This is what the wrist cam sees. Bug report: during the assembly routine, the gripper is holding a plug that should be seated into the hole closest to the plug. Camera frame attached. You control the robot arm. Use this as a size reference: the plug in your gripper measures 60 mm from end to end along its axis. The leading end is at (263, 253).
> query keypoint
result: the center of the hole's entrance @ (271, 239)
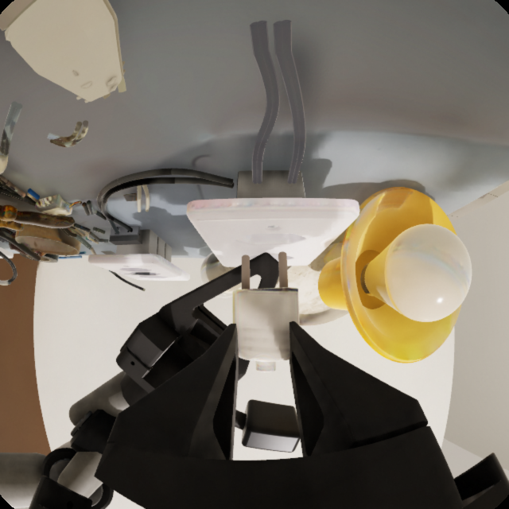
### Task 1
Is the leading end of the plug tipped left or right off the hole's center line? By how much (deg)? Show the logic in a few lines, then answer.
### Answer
Leading end at (263, 253)
50 mm back along its center line: (265, 351)
If it were straight, that would be at (265, 351)
The difference has a component of 0.1 px right
At about 2.01 px/mm, that's 0.1 / 2.01 = 0.0 mm
Its back end leans asin(0.0 / 50) = 0° that way
Final answer: 0°
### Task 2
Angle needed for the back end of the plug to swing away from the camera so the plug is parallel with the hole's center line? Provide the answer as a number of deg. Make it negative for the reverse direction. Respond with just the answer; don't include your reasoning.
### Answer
0
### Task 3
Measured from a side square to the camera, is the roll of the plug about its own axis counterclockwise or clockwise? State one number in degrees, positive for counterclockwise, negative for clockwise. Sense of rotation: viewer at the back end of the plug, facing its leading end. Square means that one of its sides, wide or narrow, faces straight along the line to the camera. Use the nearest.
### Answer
14
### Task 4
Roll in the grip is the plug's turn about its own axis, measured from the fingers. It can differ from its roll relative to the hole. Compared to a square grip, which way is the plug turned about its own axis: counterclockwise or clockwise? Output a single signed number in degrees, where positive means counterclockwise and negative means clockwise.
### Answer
16
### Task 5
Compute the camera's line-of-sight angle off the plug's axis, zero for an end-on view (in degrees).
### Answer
76°
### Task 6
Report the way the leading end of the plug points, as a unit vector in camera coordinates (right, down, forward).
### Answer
[-0.01, -0.97, 0.24]
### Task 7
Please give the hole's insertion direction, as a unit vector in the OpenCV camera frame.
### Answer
[-0.01, -0.97, 0.23]
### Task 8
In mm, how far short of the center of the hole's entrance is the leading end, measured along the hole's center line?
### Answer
8.4 mm
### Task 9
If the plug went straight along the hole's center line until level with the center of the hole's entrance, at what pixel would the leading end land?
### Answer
(263, 238)
